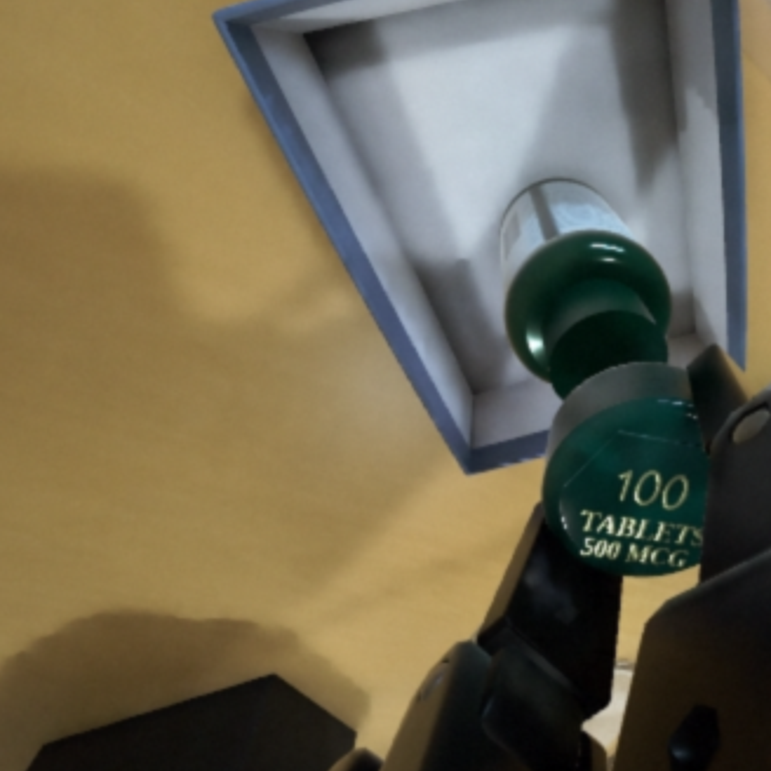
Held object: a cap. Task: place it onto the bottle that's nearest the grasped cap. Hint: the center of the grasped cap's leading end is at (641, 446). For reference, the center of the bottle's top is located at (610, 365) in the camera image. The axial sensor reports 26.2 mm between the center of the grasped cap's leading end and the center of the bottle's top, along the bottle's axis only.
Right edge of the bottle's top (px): (667, 343)
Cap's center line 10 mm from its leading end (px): (647, 474)
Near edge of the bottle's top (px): (589, 314)
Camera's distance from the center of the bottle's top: 11.8 cm
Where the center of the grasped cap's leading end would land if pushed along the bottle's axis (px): (614, 378)
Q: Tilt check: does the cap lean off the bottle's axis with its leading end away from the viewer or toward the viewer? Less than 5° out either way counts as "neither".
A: Away
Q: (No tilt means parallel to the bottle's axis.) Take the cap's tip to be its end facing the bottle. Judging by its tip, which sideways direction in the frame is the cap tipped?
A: Right
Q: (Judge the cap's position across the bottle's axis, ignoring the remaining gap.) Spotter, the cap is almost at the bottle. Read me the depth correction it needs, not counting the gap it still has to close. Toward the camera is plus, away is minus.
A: +4 mm
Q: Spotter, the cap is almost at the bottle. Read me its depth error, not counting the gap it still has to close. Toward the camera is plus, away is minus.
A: -4 mm
